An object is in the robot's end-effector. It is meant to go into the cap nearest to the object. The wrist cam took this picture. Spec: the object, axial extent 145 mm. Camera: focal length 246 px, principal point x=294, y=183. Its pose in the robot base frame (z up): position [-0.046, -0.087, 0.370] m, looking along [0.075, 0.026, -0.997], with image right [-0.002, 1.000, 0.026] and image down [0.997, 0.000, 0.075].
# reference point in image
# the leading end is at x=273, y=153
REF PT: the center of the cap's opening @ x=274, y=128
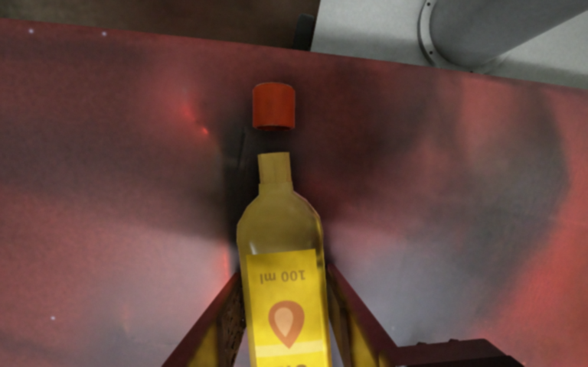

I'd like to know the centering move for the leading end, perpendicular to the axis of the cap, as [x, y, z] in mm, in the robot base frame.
[0.0, 0.4, 2.2]

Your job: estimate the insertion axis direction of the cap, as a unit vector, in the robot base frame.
[-1.00, 0.01, 0.00]

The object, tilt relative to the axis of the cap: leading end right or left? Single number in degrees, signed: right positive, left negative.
-5

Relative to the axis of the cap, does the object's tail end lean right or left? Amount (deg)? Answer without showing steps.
right, 5 deg

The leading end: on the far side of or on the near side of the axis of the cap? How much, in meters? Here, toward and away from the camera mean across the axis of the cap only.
Unclear from this view: somewhere between 0.0070 m to the near side and 0.0080 m to the far side. I'd look again from closer, or from another side.

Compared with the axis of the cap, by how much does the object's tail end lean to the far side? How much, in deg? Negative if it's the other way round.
-1

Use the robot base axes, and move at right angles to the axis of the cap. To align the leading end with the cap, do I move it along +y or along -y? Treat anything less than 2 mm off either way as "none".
none

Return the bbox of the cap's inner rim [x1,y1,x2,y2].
[256, 125, 291, 130]

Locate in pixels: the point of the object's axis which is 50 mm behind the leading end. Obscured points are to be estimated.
x=281, y=250

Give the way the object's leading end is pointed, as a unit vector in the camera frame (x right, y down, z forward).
[-0.08, -0.99, -0.07]

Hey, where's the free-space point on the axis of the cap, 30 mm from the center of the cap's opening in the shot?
x=273, y=188

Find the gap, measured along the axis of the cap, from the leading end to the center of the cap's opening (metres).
0.0123 m

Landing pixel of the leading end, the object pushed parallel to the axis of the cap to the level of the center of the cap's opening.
x=273, y=128
